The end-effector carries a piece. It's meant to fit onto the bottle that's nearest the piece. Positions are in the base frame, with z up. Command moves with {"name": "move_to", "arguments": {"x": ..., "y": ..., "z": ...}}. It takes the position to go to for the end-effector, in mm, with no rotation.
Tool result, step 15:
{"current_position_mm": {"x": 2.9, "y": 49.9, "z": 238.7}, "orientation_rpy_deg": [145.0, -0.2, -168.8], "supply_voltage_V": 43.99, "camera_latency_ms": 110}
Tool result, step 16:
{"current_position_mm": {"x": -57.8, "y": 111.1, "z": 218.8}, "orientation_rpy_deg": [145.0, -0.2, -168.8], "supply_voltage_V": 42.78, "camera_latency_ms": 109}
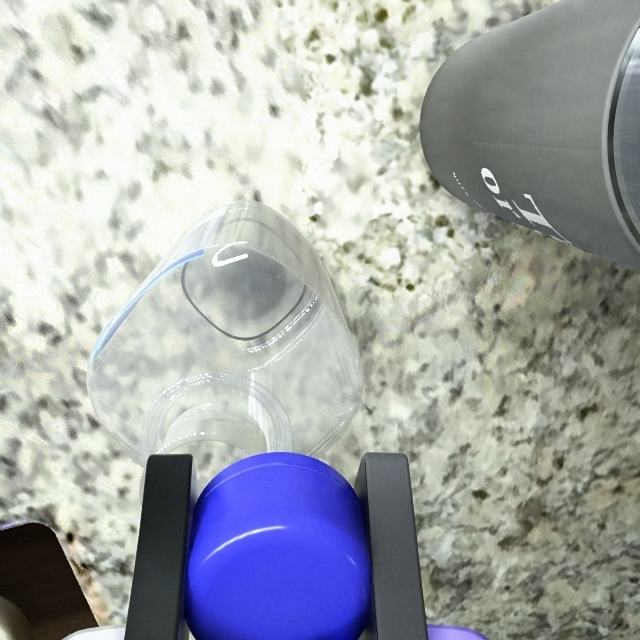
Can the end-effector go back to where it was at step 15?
{"name": "move_to", "arguments": {"x": 2.9, "y": 49.9, "z": 238.7}}
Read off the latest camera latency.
109 ms
